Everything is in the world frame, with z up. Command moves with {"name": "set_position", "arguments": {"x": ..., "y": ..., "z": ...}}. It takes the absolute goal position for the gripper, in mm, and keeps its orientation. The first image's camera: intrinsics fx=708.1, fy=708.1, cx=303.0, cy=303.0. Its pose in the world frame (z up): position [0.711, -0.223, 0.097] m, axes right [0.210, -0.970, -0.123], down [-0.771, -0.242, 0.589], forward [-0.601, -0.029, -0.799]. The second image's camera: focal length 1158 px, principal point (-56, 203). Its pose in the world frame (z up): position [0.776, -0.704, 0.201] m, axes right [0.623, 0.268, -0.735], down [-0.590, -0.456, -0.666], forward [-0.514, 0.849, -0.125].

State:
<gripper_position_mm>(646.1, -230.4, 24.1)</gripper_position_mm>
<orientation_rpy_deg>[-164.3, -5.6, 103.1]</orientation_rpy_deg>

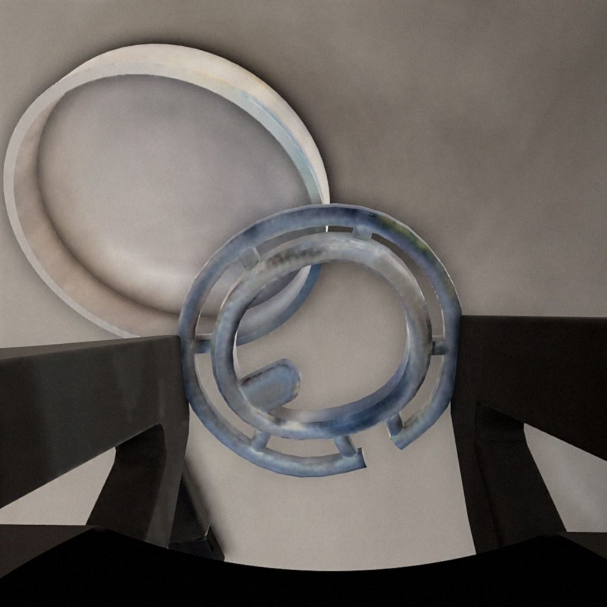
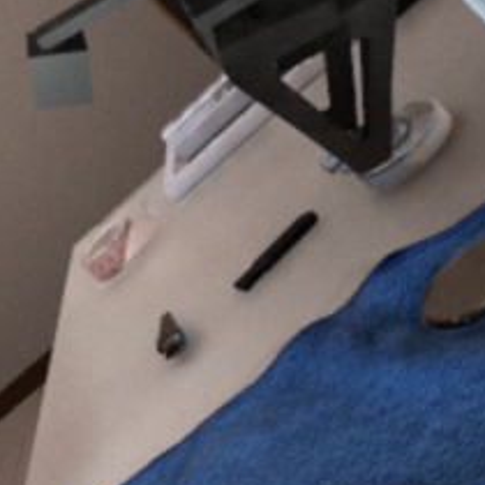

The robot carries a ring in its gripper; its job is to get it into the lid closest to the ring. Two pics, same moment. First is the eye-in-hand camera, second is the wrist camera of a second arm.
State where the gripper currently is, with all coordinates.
(646.1, -230.4, 24.1)
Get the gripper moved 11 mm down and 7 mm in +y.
{"name": "set_position", "arguments": {"x": 646.1, "y": -223.4, "z": 13.1}}
